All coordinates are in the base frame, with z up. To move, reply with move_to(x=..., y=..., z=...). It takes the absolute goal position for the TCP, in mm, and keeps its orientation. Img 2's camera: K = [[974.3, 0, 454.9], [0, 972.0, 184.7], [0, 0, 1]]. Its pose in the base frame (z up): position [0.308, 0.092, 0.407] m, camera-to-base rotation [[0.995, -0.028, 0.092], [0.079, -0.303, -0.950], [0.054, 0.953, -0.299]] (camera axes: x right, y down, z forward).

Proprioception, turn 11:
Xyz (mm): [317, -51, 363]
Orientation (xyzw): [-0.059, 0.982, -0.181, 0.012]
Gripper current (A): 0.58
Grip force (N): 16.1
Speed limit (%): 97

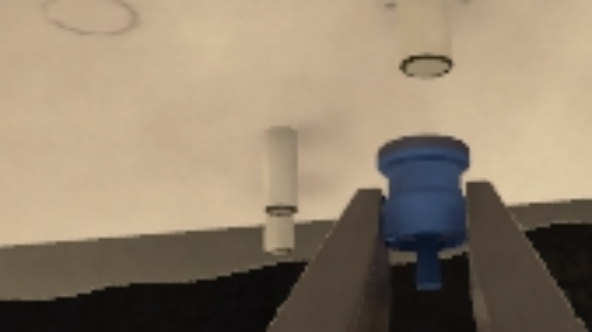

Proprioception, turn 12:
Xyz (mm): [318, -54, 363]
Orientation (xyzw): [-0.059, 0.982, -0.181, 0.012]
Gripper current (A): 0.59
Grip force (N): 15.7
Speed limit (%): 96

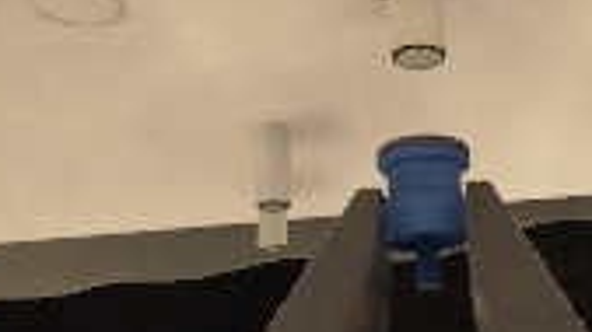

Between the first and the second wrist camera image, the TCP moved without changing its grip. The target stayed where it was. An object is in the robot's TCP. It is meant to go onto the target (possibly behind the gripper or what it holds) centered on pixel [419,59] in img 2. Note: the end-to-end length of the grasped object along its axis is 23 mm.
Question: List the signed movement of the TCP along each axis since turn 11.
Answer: [1, -3, 0]

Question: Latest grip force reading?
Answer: 15.7 N

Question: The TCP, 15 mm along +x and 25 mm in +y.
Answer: move_to(x=333, y=-29, z=363)
